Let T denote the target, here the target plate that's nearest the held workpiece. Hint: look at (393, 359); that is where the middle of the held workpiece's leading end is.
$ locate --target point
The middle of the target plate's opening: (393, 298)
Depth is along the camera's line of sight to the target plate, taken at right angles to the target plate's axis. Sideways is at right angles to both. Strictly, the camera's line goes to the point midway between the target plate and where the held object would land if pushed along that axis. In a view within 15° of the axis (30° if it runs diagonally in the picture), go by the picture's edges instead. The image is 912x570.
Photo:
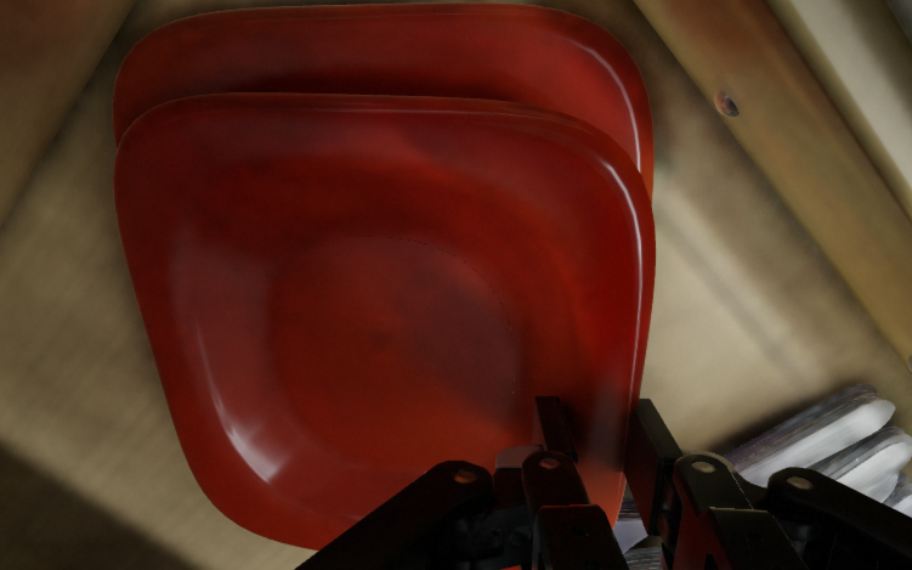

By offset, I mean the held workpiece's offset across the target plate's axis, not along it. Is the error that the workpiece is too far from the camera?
Yes

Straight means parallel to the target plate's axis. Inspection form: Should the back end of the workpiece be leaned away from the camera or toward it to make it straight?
The back end should be leaned 4° toward the camera.

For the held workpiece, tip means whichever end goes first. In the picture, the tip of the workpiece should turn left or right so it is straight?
left

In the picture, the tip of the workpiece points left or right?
right

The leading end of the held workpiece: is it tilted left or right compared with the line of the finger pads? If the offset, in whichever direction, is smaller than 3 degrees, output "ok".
right

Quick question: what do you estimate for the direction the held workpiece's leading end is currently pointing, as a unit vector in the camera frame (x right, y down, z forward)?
[0.19, -0.46, 0.87]

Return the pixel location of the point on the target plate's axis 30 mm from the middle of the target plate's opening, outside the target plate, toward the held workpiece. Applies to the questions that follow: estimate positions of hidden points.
(371, 337)

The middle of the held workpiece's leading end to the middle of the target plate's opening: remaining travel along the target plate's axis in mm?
10.0 mm

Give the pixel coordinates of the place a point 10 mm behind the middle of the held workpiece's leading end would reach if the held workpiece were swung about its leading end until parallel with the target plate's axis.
(386, 373)

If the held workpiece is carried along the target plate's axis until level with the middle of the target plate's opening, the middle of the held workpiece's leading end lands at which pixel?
(398, 345)
